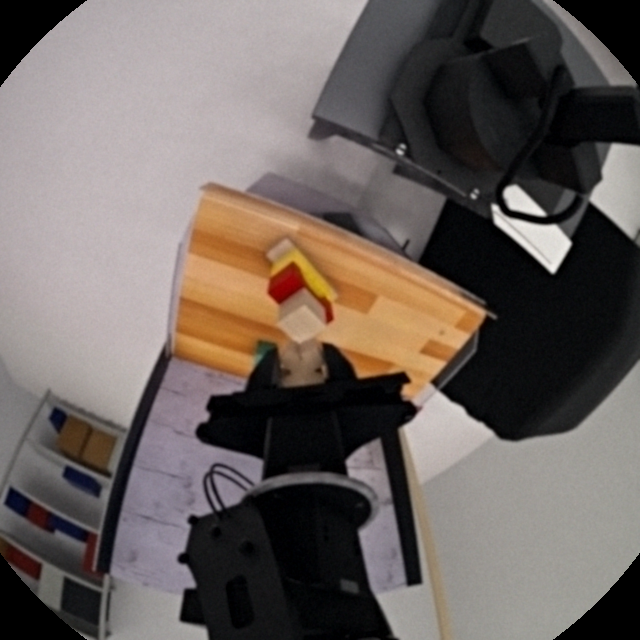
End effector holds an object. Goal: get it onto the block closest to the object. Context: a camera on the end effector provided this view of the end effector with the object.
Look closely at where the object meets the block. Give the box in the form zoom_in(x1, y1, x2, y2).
zoom_in(220, 230, 380, 390)
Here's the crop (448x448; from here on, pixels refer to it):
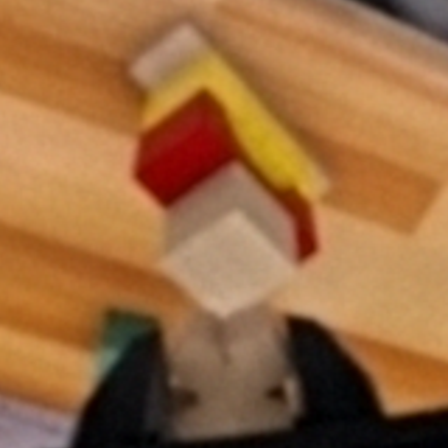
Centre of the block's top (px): (229, 271)
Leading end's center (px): (230, 355)
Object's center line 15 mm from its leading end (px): (229, 376)
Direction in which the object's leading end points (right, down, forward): [-0.06, -0.18, 0.98]
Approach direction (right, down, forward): [-0.06, -0.59, 0.80]
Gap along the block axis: 34 mm
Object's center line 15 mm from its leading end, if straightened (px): (231, 400)
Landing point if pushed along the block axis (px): (228, 270)
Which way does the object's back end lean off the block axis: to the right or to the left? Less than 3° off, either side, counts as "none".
none
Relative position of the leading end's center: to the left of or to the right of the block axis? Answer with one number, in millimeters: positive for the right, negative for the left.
0
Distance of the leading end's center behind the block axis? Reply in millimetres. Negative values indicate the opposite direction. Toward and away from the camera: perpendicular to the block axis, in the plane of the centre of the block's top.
0
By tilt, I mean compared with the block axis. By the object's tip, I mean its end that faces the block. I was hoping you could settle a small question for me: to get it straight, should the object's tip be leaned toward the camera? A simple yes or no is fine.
Yes
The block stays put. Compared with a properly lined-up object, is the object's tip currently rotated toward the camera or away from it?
The tip is rotated 26° away from the camera.
